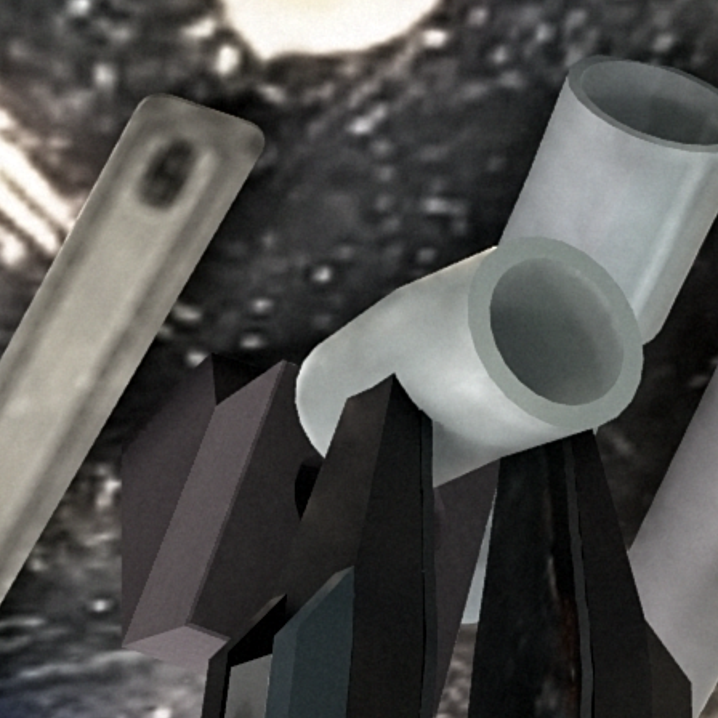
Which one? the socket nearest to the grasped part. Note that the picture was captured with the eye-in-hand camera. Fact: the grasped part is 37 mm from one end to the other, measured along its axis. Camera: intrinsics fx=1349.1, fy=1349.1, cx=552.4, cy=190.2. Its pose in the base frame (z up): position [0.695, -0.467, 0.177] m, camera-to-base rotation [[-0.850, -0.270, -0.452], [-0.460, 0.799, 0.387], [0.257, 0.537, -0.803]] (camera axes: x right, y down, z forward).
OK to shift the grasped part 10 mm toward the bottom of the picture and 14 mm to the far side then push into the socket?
Yes. It's already straight, so go ahead.
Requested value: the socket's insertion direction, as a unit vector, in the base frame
[0.00, 0.82, -0.57]
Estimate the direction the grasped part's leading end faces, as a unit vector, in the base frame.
[0.00, 0.81, -0.59]
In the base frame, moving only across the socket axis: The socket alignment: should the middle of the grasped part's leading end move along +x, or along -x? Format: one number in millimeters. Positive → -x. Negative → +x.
17
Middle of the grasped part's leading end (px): (385, 411)
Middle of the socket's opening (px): (372, 504)
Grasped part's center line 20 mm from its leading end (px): (470, 371)
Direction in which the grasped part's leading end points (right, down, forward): [-0.52, 0.33, 0.79]
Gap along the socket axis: 39 mm
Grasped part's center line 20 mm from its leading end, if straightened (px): (470, 365)
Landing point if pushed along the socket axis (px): (259, 477)
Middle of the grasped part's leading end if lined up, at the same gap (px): (514, 447)
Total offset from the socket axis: 17 mm
